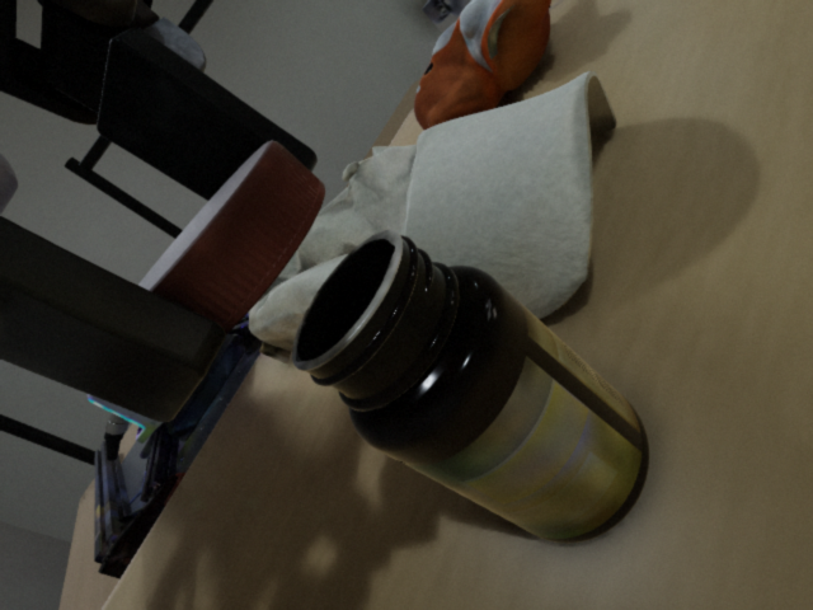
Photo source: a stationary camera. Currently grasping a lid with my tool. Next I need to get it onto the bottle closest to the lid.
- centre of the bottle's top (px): [342, 295]
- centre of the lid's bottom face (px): [246, 270]
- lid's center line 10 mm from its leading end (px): [196, 233]
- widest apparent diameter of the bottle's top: 170 px
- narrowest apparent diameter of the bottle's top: 56 px
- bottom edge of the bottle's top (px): [292, 365]
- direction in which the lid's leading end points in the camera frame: [0.66, 0.58, 0.48]
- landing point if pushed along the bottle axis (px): [331, 327]

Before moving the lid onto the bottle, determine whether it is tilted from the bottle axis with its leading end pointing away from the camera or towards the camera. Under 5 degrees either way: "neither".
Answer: neither

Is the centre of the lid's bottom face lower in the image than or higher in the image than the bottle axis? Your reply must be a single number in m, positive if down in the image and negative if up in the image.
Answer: 0.006

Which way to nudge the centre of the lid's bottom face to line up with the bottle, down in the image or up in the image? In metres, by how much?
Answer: up, 0.006 m

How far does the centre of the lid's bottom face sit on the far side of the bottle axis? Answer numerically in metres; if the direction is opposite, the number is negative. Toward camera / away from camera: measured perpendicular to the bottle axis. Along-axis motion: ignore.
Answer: -0.006

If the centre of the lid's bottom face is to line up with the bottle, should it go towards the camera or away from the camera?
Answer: away

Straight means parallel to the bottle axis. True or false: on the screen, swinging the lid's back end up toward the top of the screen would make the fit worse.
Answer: True

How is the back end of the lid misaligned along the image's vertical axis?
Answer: Tilted up
